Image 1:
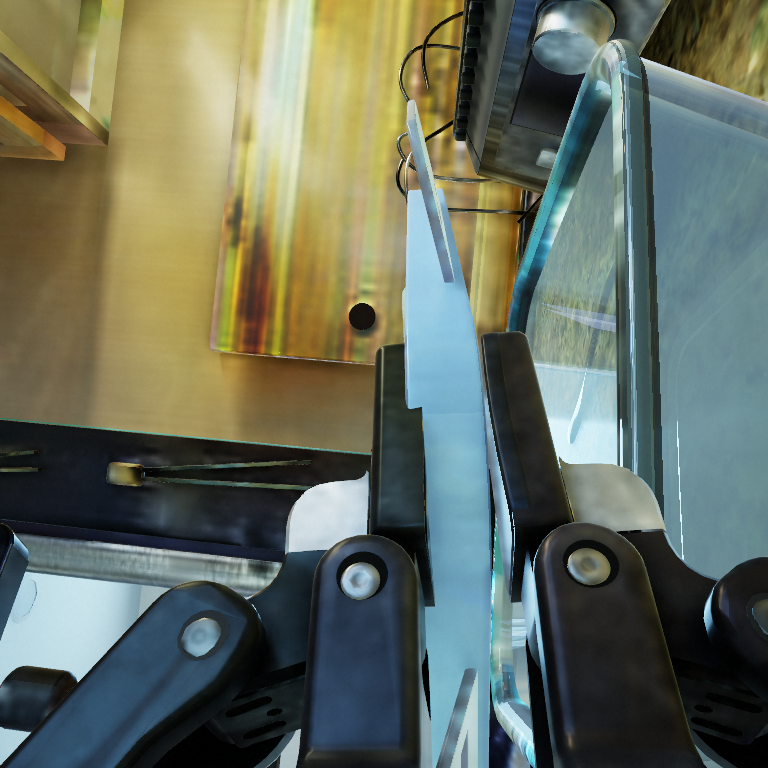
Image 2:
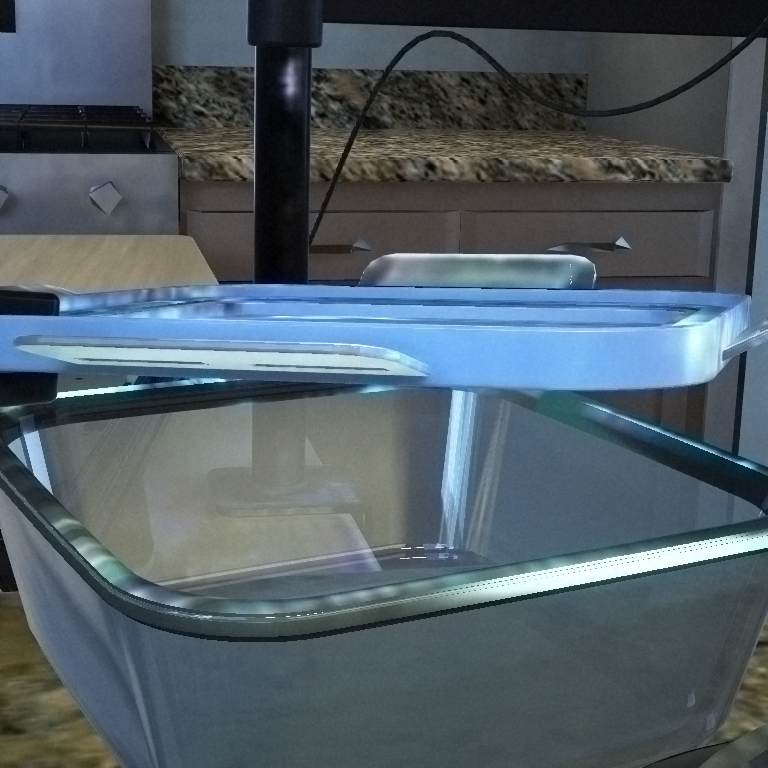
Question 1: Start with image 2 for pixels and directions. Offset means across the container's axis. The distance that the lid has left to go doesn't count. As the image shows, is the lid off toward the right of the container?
Yes

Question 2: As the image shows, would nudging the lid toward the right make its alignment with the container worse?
Yes

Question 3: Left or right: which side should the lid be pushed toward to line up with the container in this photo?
left

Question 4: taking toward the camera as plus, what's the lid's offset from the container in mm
-24 mm

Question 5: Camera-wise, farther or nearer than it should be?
Farther

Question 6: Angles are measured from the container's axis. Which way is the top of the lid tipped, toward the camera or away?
away

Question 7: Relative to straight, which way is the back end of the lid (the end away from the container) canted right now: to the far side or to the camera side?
Far side

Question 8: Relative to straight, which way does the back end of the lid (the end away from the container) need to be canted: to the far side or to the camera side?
Camera side
